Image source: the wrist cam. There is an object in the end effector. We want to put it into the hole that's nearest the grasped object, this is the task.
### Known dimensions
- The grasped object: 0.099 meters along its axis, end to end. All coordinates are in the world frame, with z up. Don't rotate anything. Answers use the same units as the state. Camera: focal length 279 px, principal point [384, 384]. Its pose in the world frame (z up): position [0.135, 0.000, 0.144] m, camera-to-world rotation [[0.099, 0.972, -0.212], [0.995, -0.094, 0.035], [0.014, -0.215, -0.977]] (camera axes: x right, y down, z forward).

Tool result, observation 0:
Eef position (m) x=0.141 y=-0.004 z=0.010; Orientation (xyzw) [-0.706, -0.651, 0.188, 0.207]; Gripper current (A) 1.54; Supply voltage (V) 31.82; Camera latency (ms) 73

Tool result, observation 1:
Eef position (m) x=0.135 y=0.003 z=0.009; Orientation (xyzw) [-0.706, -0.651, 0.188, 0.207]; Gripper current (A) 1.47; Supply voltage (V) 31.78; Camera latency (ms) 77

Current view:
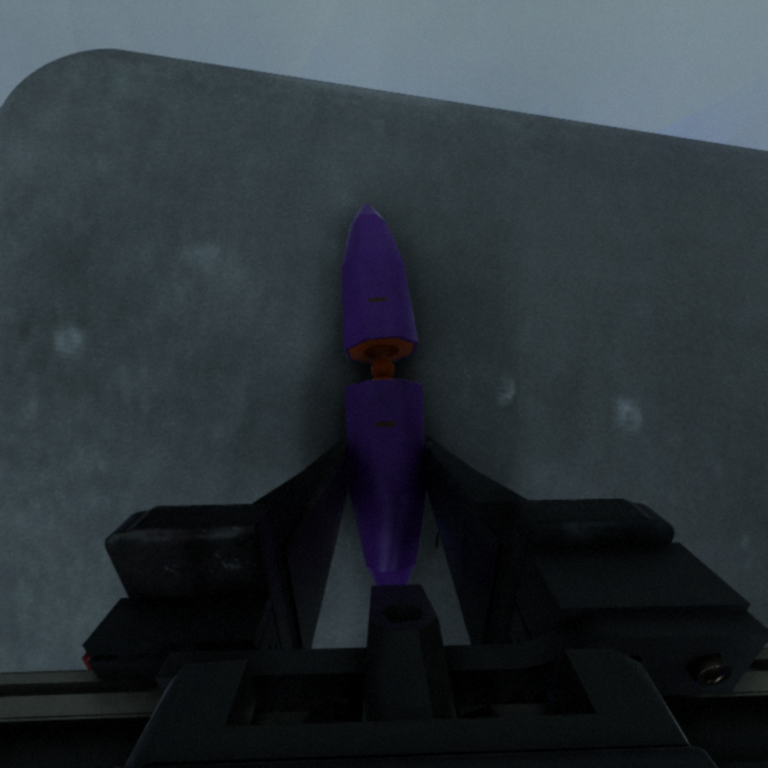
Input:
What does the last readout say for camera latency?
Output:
77 ms
